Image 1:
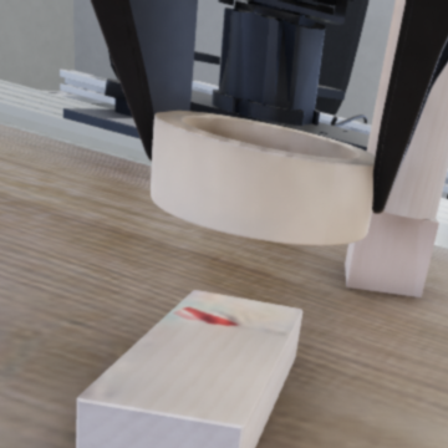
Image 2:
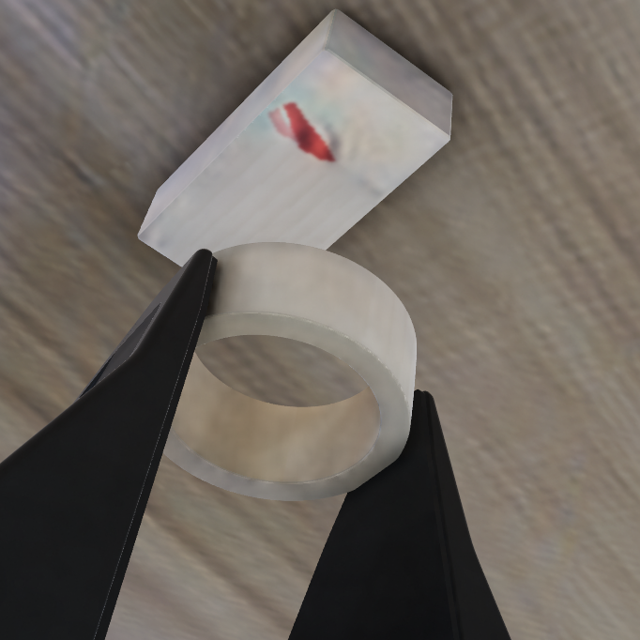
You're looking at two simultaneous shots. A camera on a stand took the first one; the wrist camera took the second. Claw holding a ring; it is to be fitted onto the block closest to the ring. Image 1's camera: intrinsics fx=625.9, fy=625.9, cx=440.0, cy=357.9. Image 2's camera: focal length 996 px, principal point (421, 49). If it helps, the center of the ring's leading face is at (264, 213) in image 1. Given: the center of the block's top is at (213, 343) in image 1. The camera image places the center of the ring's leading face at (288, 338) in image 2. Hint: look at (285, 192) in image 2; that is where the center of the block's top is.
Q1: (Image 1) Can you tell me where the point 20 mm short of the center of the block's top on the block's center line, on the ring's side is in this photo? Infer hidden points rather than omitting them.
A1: (220, 256)

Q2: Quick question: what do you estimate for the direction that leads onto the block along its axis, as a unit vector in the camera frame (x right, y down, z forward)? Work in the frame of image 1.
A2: [-0.21, 0.89, 0.40]

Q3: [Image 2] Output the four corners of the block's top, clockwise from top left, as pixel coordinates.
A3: (323, 42), (453, 141), (253, 316), (133, 238)

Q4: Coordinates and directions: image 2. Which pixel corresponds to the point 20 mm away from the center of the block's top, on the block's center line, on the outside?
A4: (262, 266)

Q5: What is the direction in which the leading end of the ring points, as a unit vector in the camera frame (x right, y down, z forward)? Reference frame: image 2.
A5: [0.06, -0.51, 0.86]

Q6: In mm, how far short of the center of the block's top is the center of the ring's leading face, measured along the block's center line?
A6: 30.7 mm

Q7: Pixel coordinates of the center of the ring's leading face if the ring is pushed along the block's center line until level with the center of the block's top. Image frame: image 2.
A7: (320, 215)

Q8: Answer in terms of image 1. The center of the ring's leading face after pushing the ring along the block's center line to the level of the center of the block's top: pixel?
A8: (250, 349)

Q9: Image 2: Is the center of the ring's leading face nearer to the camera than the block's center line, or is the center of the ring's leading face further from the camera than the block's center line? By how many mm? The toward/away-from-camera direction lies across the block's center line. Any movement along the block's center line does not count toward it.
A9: 3.2 mm further

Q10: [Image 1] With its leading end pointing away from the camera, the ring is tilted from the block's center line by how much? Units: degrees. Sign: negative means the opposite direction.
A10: -1

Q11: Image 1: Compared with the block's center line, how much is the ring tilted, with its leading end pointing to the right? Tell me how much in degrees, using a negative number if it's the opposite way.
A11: -1
